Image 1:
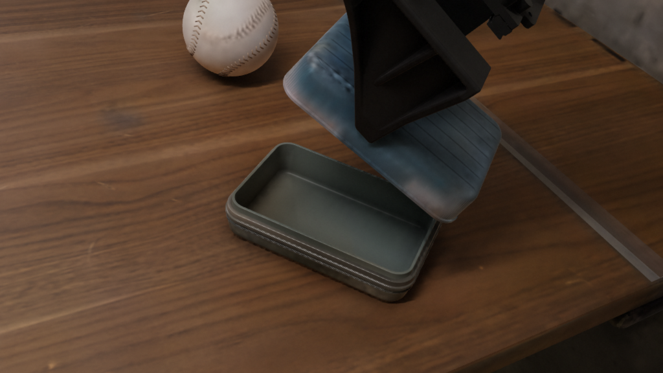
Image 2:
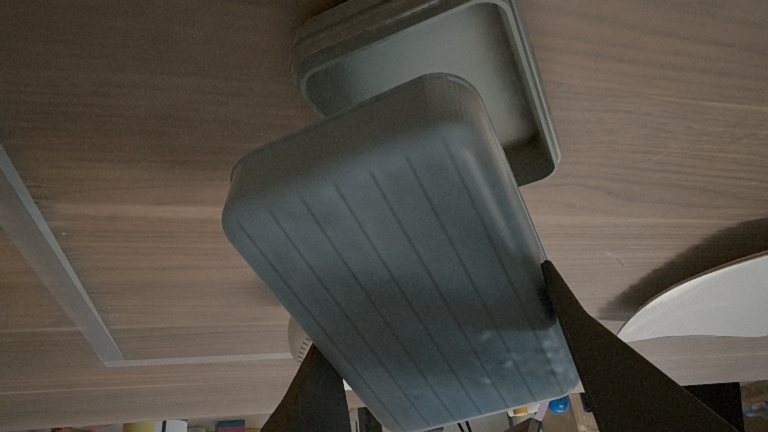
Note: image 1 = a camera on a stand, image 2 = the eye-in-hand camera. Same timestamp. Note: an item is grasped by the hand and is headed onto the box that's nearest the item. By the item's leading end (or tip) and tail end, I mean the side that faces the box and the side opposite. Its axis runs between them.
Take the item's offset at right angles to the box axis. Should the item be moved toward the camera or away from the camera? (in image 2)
away from the camera
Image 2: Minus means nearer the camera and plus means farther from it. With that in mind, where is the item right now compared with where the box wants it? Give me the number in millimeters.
-10.2 mm
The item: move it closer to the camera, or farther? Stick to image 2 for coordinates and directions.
Farther
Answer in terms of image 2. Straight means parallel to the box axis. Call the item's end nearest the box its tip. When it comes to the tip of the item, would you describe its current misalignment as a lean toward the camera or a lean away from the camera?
Away
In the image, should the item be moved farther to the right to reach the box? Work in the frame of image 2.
Yes
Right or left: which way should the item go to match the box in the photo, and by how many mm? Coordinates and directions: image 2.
Right, 18.5 mm
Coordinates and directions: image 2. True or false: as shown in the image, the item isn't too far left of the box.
False
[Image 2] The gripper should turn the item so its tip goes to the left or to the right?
So the tip goes to the left.
